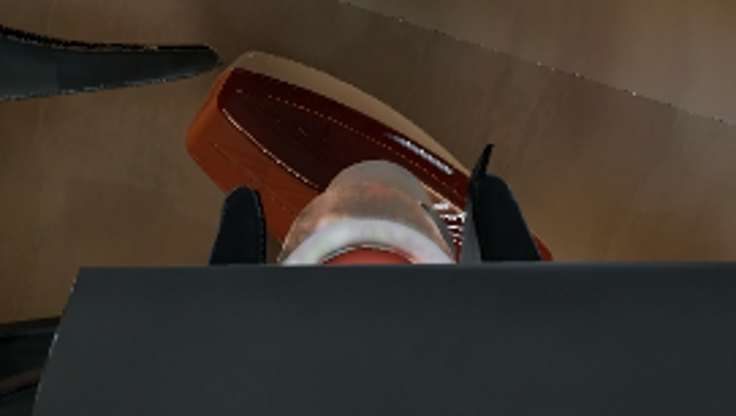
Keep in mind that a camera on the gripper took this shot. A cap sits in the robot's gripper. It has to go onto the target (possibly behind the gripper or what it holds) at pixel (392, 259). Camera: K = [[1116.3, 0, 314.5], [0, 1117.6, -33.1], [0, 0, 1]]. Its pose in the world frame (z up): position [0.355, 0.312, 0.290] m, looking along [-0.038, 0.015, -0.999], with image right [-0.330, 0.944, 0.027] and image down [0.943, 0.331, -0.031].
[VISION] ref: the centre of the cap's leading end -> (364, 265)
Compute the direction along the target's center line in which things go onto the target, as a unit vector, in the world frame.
[0.00, 0.00, -1.00]
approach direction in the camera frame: [-0.03, 0.03, 1.00]
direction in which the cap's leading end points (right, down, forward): [0.03, 0.09, 1.00]
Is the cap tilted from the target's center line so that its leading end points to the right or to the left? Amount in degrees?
3.4° right
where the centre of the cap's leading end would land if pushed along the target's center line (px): (363, 261)
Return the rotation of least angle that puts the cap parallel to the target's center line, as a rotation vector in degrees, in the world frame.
[-4, 2, 0]
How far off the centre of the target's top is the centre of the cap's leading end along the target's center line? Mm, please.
Can't tell exactly from nearly end-on: about 0 to 14 mm. A side view would help.
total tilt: 4.7°
